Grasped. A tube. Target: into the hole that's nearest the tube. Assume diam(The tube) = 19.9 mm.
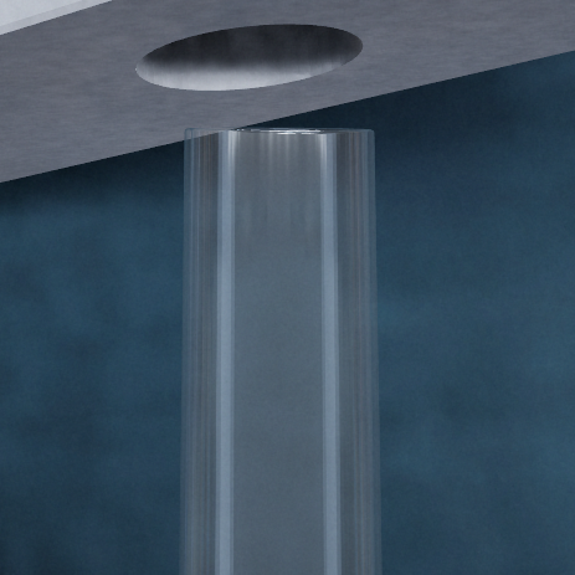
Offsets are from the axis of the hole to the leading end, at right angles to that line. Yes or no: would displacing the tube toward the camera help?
Yes

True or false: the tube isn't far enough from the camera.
False

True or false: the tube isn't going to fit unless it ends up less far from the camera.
True

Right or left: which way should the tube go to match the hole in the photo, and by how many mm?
Left, 2.2 mm

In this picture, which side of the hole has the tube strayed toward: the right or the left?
It has strayed toward the right.

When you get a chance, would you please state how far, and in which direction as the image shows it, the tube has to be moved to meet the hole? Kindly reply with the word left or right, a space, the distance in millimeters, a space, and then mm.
left 2.2 mm

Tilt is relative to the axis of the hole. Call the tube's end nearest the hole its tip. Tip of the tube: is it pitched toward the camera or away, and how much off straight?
Toward, 11°

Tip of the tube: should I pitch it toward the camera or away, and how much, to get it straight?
Away, 11°

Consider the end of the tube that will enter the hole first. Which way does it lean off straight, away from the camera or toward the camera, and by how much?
Toward the camera, 11°

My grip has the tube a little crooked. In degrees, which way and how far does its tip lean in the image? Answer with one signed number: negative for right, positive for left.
-7°

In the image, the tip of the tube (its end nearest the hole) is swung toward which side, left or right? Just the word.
right

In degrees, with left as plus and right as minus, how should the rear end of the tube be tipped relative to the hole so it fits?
-7°
